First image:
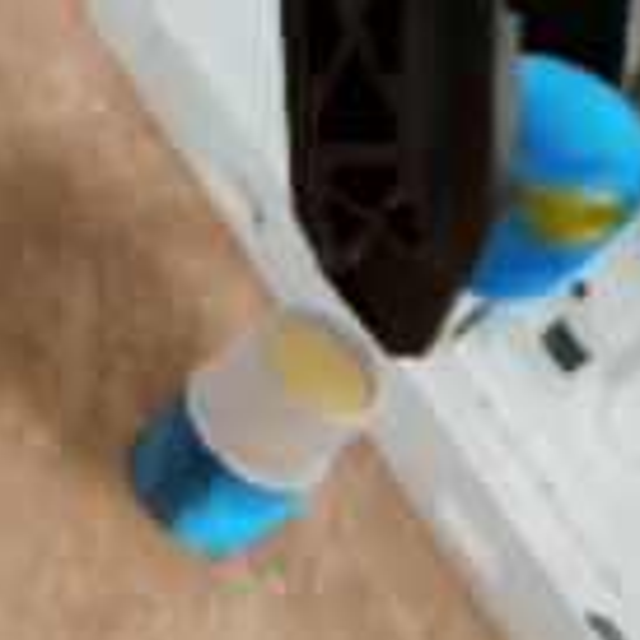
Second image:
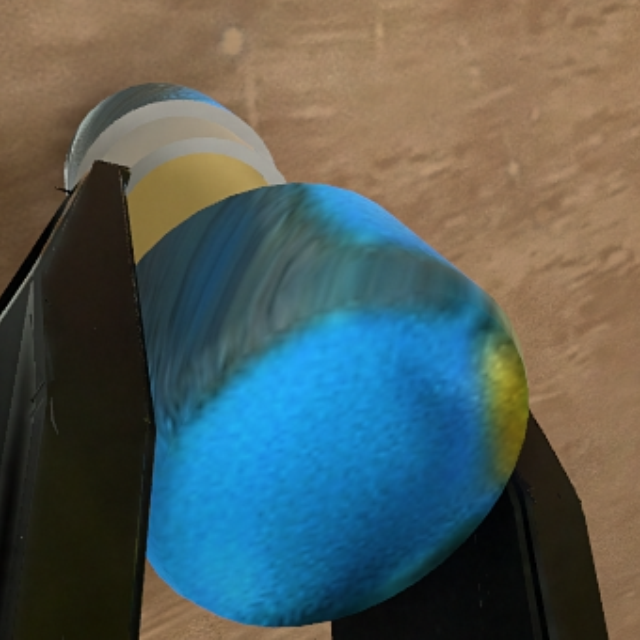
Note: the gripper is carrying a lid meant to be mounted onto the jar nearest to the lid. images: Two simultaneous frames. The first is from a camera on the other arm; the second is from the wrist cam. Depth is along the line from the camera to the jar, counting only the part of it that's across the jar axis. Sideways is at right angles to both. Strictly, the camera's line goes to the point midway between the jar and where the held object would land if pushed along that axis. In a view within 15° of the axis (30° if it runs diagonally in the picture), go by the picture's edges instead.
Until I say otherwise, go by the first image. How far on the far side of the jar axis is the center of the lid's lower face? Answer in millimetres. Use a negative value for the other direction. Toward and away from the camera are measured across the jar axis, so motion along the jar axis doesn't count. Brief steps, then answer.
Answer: The first image: leading end at [475, 222], jar at [322, 363]
The second image: leading end at [271, 344], jar at [202, 237]
Let g be the gap along the axis, d the offset away from the first image's camera, and s the offset downward in the first image
s ≈ -0.1 mm
In the first image it looks 29.2 mm out along the axis: 0.84 g + 0.55 d = 29.2
In the second image it looks 12.0 mm out along the axis: 0.36 g - 0.78 d - 0.51 s = 12.0
Solving: g = 34.4 mm, d = 0.6 mm
Final answer: 0.6
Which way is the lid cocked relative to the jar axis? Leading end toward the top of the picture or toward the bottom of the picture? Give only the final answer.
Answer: Down
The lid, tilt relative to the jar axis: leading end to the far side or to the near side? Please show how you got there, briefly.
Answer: Leading end at [475, 222]
10 mm back along its center line: [520, 174]
If it were straight, that would be at [527, 174]
The difference has a component of 4.0 px to the near side
At about 3.46 px/mm, that's 4.0 / 3.46 = 1.2 mm
Its rear end leans asin(1.2 / 10) = 7° that way, so its leading end points to the far side
Final answer: Far side
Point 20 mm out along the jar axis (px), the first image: [406, 286]
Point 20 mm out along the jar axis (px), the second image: [239, 291]
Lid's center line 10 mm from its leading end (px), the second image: [312, 405]
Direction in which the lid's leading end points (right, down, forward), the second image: [-0.37, -0.40, 0.84]
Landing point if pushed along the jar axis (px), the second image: [198, 236]
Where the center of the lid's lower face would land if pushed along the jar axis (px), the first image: [323, 362]
